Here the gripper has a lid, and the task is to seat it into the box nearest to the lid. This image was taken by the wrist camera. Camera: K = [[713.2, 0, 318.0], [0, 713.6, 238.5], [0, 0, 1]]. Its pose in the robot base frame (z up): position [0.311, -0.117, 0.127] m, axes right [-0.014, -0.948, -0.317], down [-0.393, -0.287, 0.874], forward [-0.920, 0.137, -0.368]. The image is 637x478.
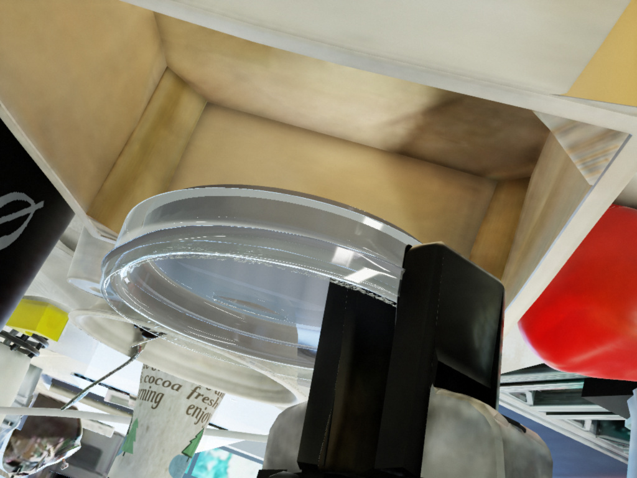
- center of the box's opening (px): [262, 203]
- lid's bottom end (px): [293, 259]
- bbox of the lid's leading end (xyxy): [145, 184, 445, 314]
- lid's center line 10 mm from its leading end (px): [284, 301]
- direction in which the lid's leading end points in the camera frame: [0.19, -0.90, 0.40]
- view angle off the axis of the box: 67 deg
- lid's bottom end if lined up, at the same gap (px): [246, 242]
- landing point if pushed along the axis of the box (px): [308, 220]

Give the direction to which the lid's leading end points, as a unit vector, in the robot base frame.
[-0.02, 0.13, -0.99]

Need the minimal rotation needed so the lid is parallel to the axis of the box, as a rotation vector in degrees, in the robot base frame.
[-7, -1, 0]

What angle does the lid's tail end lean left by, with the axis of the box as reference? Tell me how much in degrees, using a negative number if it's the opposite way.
-7

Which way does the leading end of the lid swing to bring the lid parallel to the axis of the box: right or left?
right

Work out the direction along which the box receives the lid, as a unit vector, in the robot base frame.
[0.00, 0.00, -1.00]

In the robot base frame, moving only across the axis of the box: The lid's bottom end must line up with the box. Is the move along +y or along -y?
+y

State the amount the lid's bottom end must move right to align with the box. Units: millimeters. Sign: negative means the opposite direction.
-11.5

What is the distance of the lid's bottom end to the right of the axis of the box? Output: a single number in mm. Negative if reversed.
11.5

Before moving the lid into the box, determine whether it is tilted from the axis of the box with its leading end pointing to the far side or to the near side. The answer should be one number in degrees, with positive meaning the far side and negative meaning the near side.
2

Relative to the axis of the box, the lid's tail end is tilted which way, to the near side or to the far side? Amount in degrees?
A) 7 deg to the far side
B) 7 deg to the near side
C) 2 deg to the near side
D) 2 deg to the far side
C
